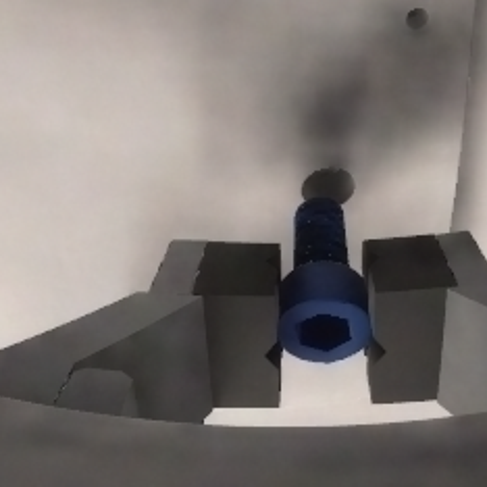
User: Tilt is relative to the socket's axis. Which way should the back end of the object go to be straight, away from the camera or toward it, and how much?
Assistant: Away from the camera, 9 degrees.

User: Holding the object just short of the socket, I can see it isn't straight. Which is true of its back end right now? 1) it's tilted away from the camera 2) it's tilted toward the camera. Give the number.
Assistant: 2

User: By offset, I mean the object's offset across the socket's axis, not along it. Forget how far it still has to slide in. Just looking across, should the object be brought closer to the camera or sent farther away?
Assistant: closer

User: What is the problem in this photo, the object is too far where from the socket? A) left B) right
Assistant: A

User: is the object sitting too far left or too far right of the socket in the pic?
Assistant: too far left

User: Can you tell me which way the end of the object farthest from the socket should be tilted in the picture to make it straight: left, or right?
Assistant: Right
